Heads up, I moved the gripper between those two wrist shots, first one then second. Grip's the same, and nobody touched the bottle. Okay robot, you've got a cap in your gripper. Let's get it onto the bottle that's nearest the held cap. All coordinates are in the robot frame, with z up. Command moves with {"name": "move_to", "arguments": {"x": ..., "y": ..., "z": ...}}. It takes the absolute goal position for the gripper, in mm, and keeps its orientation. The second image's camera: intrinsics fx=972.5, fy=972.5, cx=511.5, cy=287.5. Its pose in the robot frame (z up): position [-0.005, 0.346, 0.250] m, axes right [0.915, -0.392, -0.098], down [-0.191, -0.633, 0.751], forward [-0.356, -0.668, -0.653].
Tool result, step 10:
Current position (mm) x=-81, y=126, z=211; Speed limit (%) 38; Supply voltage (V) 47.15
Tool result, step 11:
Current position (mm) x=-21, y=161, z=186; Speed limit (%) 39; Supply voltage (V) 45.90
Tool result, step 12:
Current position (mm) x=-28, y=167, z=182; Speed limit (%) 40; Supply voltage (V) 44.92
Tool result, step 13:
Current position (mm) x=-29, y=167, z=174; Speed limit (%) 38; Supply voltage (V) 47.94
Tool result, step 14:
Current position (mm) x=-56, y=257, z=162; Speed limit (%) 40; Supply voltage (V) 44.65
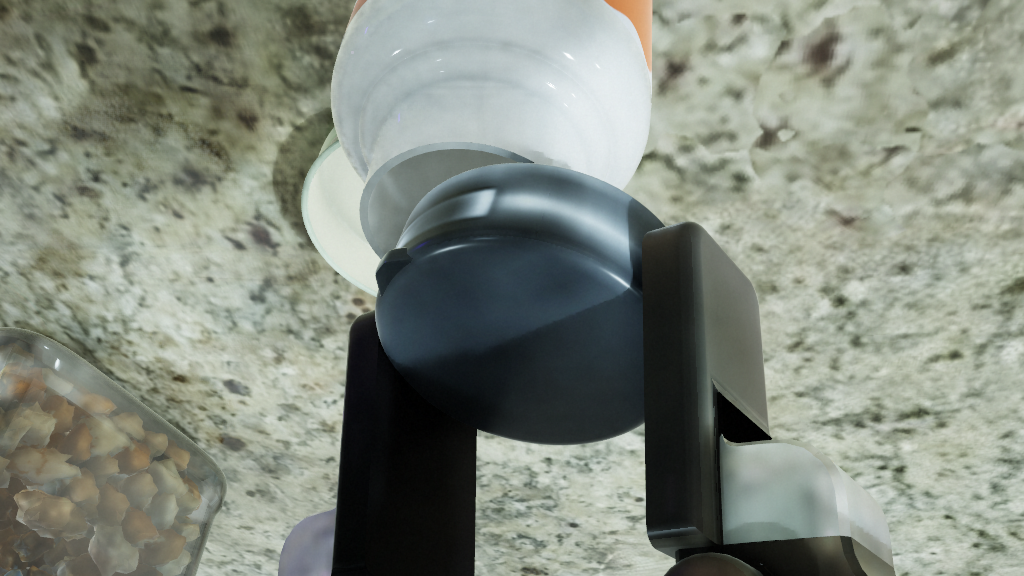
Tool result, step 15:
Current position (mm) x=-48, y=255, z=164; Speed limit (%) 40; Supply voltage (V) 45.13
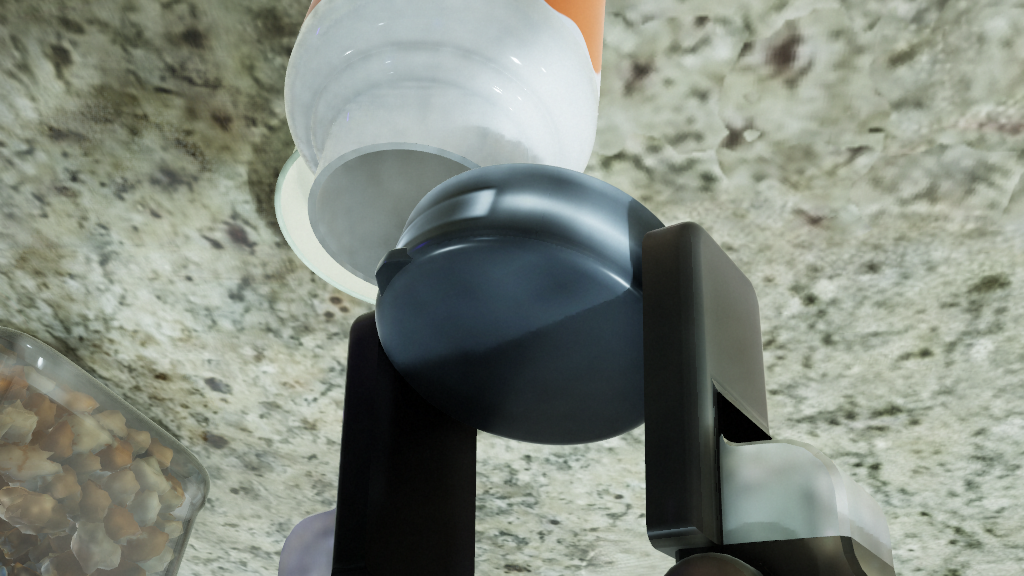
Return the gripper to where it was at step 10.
{"name": "move_to", "arguments": {"x": -81, "y": 126, "z": 211}}
